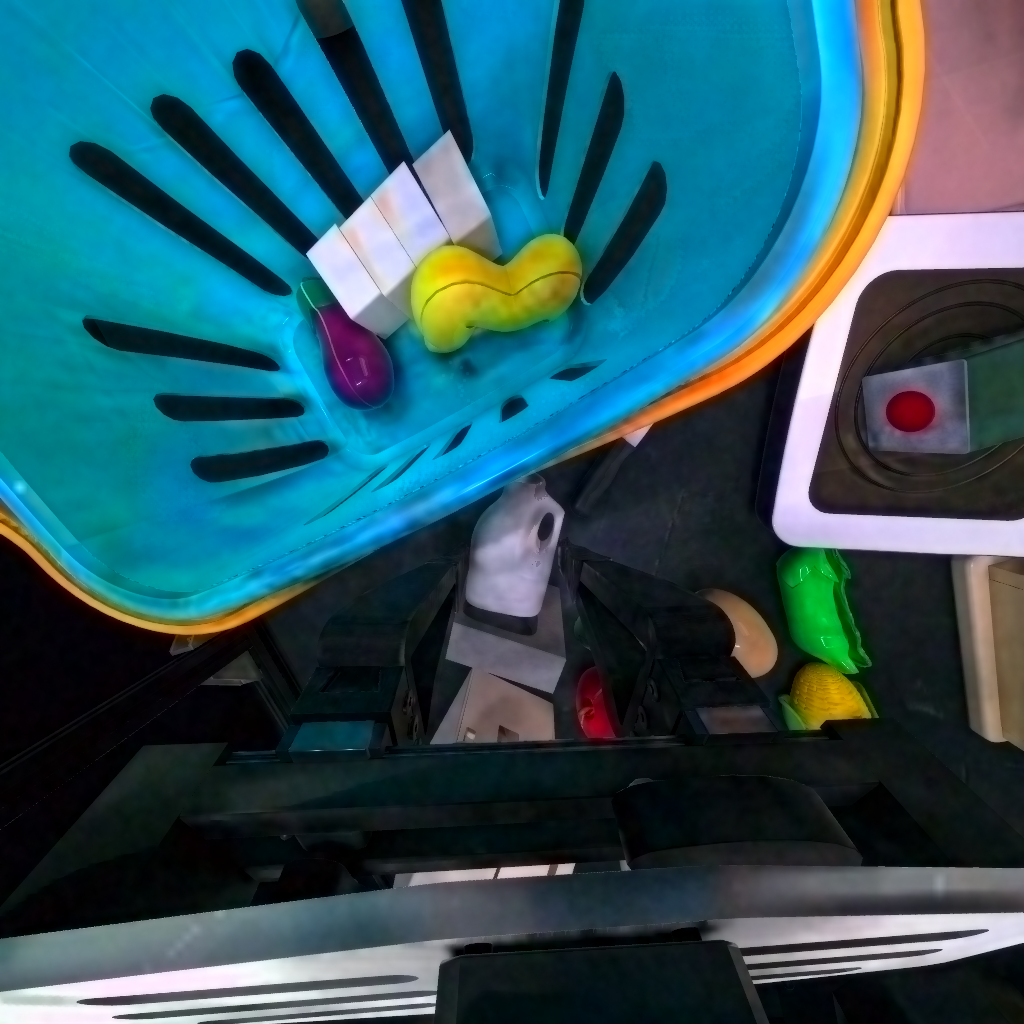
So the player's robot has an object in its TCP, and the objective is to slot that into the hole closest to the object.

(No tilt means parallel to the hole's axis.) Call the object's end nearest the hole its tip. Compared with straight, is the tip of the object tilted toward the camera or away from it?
The tip is tilted 13° away from the camera.
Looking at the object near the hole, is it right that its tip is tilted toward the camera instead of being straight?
No
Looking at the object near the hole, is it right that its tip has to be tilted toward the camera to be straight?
Yes
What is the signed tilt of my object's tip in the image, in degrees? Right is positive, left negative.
5°
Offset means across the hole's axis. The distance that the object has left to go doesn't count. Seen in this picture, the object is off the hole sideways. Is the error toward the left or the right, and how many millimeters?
Toward the left, 1.2 mm
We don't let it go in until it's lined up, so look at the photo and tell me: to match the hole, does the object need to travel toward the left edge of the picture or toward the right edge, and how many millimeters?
Toward the right edge, 1.2 mm
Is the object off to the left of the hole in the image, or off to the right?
It's off to the left.
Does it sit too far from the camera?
No.
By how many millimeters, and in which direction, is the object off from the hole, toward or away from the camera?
4.1 mm toward the camera
